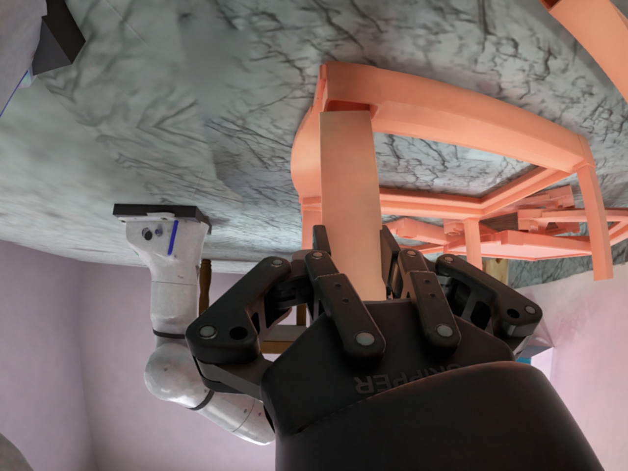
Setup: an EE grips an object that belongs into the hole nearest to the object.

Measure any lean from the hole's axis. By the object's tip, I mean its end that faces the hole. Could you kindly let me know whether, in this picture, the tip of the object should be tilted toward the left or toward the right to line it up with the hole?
The tip should be tilted toward the right.

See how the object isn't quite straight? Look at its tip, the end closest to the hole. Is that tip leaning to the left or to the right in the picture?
Left

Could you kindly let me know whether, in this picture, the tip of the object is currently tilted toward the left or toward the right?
The tip is tilted toward the left.

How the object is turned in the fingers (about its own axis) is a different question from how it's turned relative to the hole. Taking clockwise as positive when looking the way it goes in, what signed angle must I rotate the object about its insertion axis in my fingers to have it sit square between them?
8°

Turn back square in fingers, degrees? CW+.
+8°

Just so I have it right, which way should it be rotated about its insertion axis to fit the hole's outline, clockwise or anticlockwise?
Clockwise

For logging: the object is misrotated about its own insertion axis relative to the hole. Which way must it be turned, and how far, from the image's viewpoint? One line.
clockwise 11 degrees

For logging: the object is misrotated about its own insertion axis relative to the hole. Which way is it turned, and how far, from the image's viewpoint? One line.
counterclockwise 11 degrees

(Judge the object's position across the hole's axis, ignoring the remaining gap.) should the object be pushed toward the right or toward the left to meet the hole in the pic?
toward the right
